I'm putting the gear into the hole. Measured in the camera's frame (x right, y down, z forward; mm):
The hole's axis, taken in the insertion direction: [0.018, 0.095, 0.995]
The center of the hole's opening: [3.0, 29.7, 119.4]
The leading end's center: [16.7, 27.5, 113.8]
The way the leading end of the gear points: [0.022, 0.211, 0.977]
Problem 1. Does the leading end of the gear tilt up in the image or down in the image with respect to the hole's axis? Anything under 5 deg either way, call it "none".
down
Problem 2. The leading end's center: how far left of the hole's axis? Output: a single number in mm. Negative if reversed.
-14
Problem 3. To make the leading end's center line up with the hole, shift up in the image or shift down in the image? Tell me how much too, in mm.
down, 2 mm
